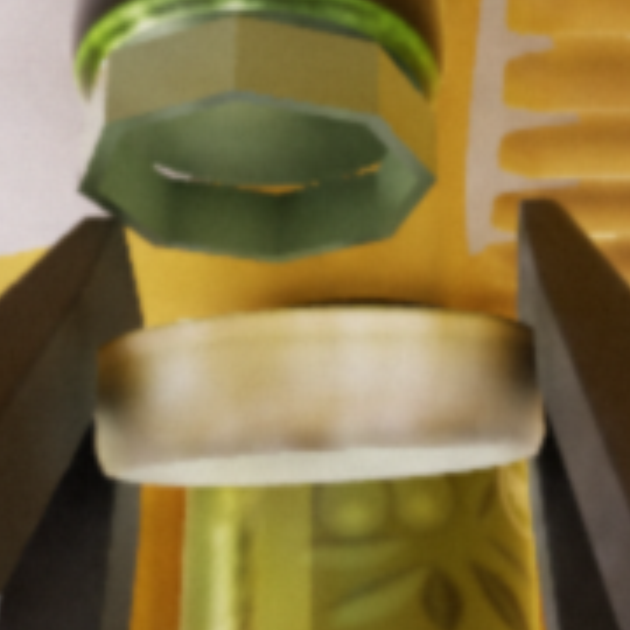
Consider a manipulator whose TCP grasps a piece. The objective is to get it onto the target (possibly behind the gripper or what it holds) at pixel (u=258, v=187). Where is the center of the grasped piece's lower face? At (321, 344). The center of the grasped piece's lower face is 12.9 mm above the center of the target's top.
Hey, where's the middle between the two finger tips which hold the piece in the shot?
(328, 268)
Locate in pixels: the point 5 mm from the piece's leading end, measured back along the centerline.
(323, 411)
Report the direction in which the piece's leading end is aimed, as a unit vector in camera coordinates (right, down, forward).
[-0.06, -0.98, 0.19]
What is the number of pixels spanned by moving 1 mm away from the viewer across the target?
6.1
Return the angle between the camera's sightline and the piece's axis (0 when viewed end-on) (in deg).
81
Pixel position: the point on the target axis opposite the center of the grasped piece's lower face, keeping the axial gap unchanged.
(255, 342)
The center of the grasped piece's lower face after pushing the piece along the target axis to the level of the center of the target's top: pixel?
(321, 191)
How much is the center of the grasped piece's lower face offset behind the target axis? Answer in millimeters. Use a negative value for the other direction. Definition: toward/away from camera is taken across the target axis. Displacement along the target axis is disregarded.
0.4
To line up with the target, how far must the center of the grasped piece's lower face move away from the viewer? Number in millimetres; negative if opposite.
-0.4
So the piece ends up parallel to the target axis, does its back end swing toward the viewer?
Yes
